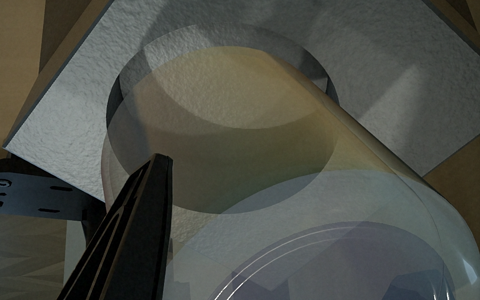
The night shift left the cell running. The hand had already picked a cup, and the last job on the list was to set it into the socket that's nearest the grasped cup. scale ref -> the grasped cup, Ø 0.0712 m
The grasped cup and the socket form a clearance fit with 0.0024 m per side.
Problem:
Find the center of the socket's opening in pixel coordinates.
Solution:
[224, 130]

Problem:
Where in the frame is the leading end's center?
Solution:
[222, 163]

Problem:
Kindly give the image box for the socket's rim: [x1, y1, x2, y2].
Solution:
[106, 22, 340, 213]

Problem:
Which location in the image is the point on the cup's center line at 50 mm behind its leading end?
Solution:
[273, 254]

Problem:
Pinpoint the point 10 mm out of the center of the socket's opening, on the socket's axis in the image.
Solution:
[224, 148]

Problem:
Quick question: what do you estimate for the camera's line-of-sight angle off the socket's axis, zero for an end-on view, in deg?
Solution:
35.7 degrees

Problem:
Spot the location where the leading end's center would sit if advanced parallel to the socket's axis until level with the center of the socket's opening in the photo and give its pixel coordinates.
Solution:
[222, 128]

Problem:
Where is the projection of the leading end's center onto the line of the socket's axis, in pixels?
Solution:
[224, 165]

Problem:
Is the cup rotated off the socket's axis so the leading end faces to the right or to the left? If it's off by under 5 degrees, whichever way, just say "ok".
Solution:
left

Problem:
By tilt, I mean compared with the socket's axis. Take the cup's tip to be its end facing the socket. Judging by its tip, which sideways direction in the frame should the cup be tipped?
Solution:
Right

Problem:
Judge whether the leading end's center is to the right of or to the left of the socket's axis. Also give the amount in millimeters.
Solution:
left, 0.4 mm

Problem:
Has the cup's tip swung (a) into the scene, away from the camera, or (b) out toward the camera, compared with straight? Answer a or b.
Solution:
a

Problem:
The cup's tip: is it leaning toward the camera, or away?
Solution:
away

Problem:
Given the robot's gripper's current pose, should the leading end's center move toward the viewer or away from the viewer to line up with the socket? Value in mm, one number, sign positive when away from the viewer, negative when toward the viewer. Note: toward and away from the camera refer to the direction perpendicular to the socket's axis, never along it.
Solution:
+0.8
